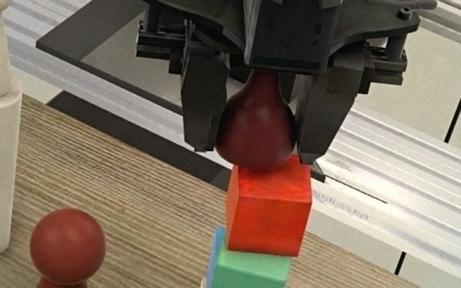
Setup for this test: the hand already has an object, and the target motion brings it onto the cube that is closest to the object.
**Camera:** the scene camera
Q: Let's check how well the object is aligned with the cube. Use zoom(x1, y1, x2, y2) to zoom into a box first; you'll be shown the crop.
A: zoom(110, 60, 330, 280)
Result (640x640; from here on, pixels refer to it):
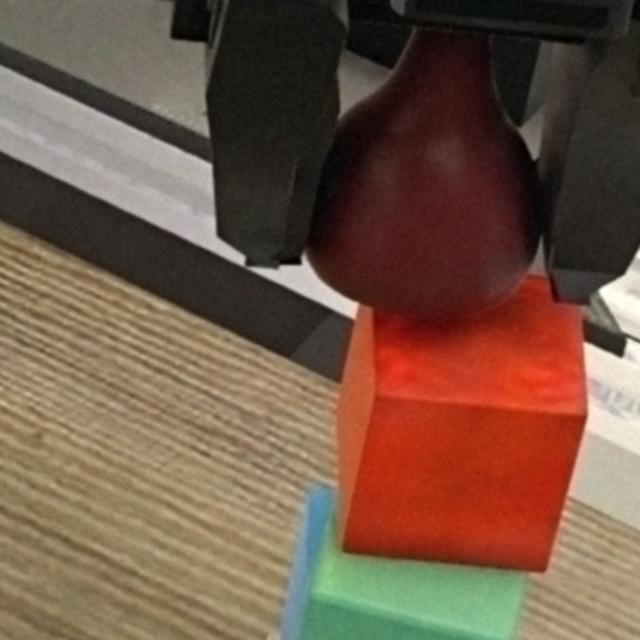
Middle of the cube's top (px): [478, 331]
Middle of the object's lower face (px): [409, 271]
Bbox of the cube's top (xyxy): [368, 249, 591, 416]
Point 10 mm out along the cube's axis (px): [491, 274]
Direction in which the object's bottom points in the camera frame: [-0.16, 0.89, 0.43]
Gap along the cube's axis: 4.6 mm
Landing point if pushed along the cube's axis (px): [403, 297]
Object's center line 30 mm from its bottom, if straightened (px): [448, 93]
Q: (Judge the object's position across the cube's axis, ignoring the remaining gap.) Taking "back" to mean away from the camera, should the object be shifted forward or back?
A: forward
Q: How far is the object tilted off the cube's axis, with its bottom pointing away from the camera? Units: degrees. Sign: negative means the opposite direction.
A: -12
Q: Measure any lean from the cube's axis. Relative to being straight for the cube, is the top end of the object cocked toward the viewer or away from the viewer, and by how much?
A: Away from the viewer, 12°
